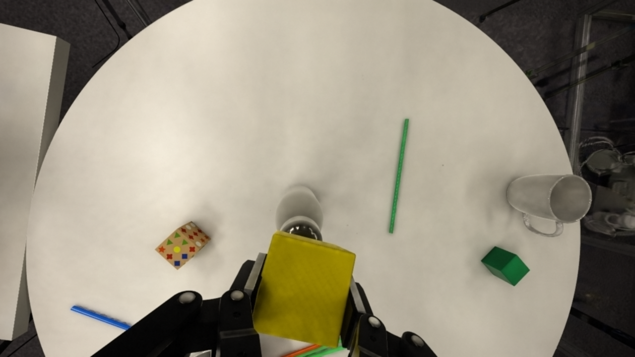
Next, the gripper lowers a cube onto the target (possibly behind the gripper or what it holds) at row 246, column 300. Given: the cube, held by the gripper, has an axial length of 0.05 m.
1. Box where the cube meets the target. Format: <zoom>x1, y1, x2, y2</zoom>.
<zoom>210, 197, 370, 357</zoom>
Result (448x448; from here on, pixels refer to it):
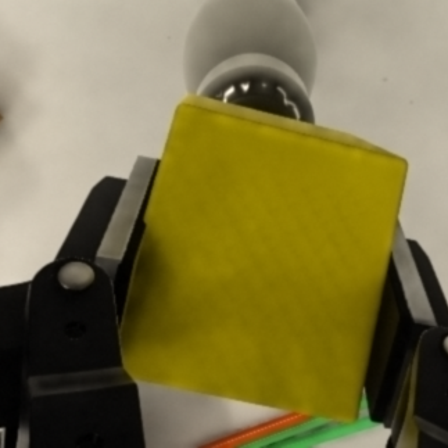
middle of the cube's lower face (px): (248, 203)
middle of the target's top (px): (252, 138)
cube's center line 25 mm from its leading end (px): (255, 226)
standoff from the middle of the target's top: 30 mm
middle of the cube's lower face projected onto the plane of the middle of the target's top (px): (248, 159)
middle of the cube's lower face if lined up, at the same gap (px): (254, 178)
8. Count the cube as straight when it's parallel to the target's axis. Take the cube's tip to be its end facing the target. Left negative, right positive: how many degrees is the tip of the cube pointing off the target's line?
-4°
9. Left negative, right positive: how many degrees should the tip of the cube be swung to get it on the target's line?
4°
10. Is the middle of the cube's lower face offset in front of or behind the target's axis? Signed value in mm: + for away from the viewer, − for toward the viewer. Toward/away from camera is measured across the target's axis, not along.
7
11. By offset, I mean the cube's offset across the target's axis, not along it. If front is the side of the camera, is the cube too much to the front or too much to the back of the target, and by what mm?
Too much to the back, 7 mm.
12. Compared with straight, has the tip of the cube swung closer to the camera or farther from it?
farther
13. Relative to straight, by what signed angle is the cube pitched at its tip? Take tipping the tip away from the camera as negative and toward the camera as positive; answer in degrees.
-14°
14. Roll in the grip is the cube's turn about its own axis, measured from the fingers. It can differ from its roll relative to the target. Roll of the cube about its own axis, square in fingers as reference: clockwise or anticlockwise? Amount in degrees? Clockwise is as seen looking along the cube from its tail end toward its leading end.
clockwise, 2°
